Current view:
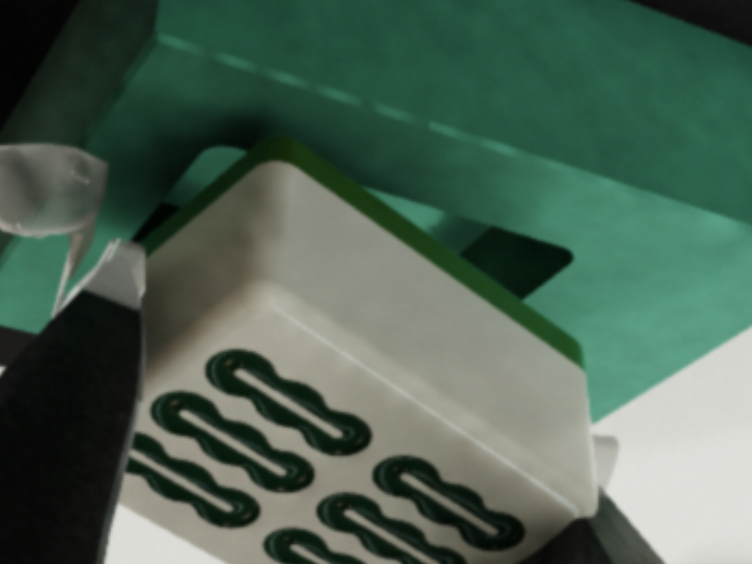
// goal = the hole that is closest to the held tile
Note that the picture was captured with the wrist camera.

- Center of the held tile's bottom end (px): (334, 320)
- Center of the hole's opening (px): (334, 268)
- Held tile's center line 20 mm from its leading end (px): (322, 477)
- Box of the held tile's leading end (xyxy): [72, 119, 593, 483]
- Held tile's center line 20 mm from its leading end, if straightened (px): (326, 505)
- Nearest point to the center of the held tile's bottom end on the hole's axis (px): (330, 351)
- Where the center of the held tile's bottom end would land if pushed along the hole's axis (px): (337, 235)
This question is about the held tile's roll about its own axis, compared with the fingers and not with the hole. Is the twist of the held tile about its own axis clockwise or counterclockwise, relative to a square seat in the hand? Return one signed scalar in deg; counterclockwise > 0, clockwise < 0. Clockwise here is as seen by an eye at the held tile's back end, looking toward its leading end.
-13
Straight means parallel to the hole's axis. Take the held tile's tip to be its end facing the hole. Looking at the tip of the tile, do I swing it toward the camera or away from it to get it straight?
Toward
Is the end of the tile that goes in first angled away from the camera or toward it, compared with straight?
away
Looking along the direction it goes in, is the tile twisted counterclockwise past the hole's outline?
No.
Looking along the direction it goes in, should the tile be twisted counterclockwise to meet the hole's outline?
Yes.
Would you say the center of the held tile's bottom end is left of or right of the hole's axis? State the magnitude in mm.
0 mm
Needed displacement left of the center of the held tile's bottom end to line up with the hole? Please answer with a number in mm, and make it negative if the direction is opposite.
0
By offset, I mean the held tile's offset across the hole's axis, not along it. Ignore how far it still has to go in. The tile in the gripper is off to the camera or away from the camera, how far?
To the camera, 7 mm.
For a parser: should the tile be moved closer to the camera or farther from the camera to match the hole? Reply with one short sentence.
It should be moved farther from the camera.
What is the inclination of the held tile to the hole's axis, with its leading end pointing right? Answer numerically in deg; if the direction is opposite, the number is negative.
+1
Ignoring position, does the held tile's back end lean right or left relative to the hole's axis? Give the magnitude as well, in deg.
Left, 1°
